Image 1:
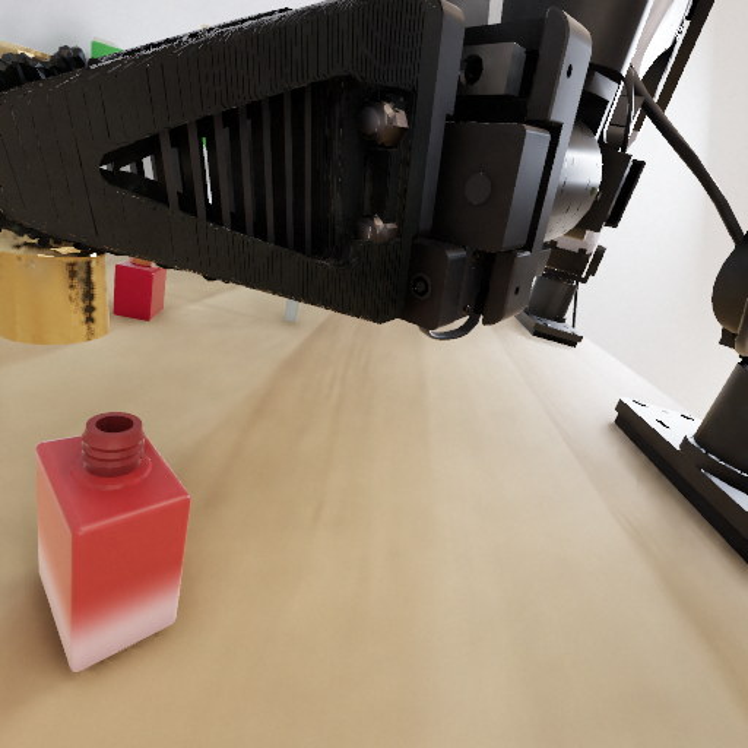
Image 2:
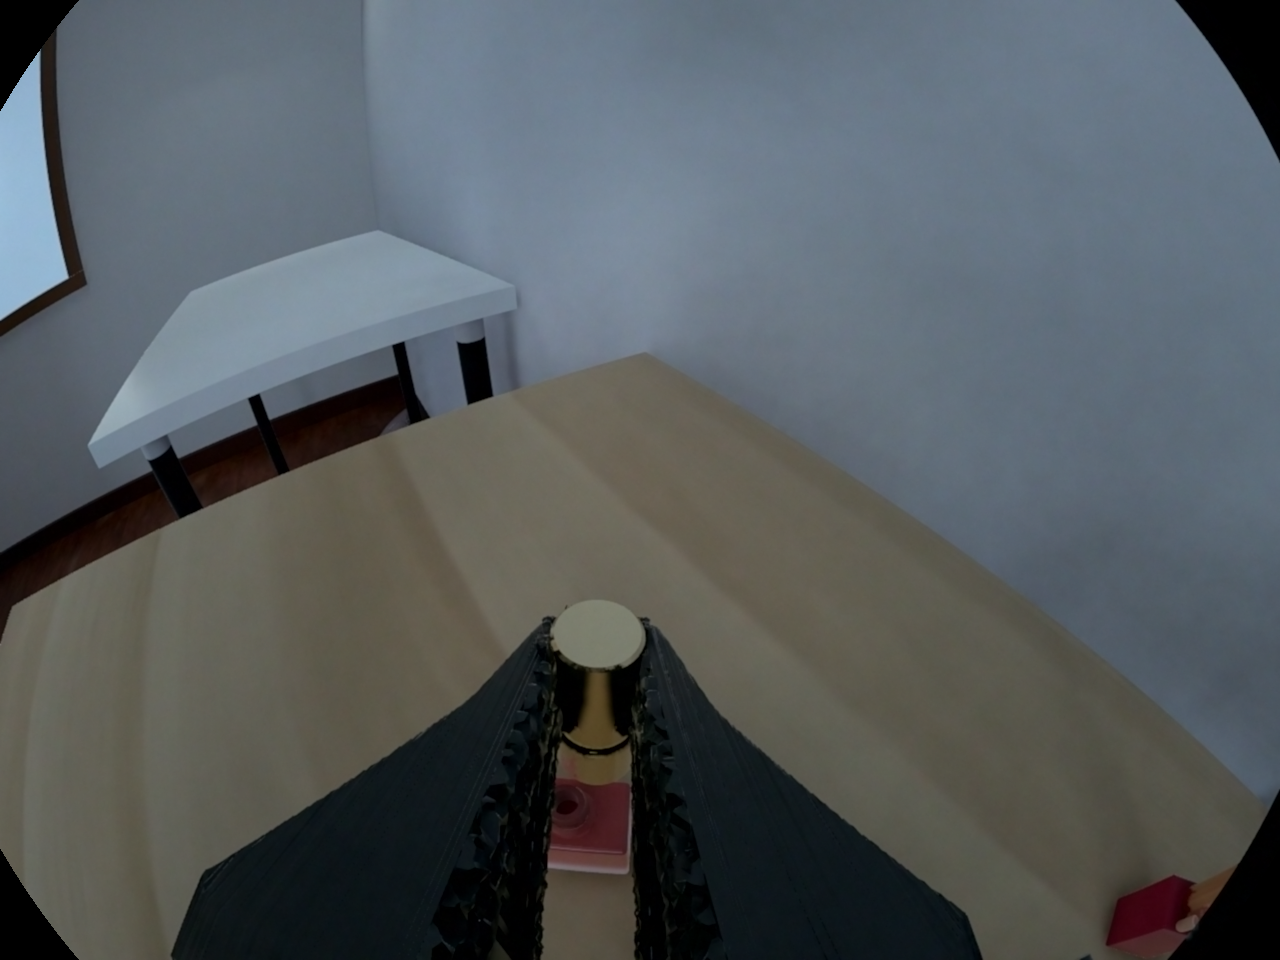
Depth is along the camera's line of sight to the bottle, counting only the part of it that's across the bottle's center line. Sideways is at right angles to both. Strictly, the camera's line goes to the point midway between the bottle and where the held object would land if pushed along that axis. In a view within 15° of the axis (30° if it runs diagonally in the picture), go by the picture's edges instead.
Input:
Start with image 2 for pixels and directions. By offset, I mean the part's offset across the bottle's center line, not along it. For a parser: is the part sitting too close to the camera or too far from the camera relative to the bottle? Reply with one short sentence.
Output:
It is too far from the camera.
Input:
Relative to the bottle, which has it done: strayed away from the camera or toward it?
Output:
away
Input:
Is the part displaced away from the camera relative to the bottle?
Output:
Yes
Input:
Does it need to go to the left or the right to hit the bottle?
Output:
left
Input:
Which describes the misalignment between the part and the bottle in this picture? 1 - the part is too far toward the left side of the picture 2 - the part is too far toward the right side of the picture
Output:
2
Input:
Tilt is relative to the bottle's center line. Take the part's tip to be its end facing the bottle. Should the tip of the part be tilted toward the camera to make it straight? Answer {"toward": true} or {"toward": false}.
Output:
{"toward": false}
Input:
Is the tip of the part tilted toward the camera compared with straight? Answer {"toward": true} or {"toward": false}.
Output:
{"toward": true}
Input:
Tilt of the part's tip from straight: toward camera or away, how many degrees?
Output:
Toward, 3°
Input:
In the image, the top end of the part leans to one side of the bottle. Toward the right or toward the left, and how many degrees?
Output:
Toward the right, 4°
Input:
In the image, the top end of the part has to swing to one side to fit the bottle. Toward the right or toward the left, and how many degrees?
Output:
Toward the left, 4°
